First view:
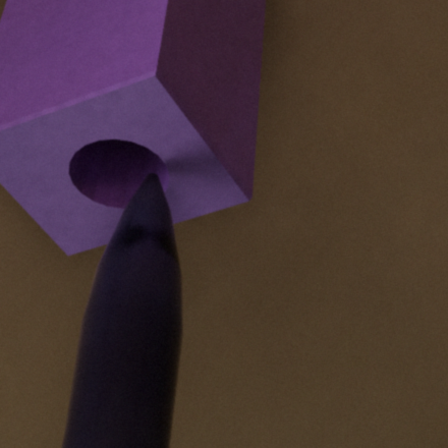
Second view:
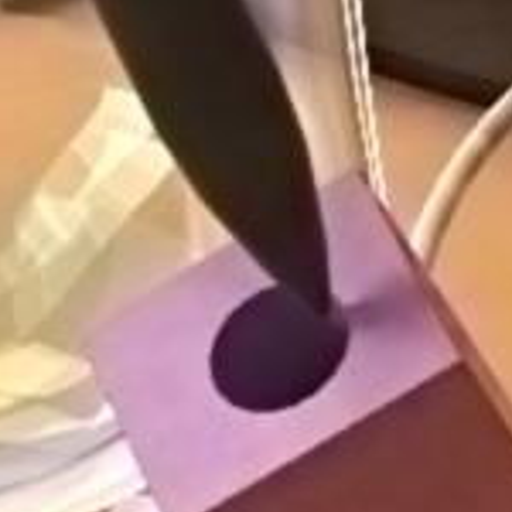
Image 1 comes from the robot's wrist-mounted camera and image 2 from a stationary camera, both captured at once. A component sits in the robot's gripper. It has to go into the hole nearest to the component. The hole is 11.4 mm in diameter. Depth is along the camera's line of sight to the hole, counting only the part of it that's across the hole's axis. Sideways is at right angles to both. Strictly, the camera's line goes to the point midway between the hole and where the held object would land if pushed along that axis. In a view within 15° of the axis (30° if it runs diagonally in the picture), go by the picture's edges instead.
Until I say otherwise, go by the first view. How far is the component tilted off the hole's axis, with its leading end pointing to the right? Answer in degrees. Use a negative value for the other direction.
-1

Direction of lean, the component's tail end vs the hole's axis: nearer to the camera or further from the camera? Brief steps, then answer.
Leading end at [152, 177]
30 mm back along its center line: [124, 390]
If it were straight, that would be at [115, 418]
The difference has a component of 25.6 px nearer to the camera
At about 5.95 px/mm, that's 25.6 / 5.95 = 4.3 mm
Its tail end leans asin(4.3 / 30) = 8° that way, so its leading end points further from the camera
So: Nearer

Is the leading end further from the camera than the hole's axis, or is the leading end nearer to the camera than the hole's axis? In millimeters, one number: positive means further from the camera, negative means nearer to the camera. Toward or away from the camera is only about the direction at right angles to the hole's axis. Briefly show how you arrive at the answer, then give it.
The first view: leading end at [152, 177], hole at [119, 174]
The second view: leading end at [322, 309], hole at [279, 346]
Let g be the gap along the axis, d the offset away from the first view's camera, and s the offset to the right in the first view
s ≈ 3.8 mm
In the first view it looks -0.3 mm out along the axis: 0.75 g + 0.67 d - 0.01 s = -0.3
In the second view it looks 0.3 mm out along the axis: 0.65 g - 0.54 d - 0.54 s = 0.3
Solving: g = 1.7 mm, d = -2.3 mm
So: -2.3

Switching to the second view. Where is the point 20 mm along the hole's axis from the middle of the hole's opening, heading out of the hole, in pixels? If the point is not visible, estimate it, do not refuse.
[169, 197]

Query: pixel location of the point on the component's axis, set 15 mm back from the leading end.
[253, 172]

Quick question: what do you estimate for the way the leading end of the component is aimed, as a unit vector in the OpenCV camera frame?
[0.33, 0.55, 0.77]

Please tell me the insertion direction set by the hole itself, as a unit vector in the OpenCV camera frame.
[0.38, 0.43, 0.82]

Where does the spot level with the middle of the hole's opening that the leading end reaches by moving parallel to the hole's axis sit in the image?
[331, 321]

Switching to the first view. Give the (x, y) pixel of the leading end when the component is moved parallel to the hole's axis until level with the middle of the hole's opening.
[154, 166]
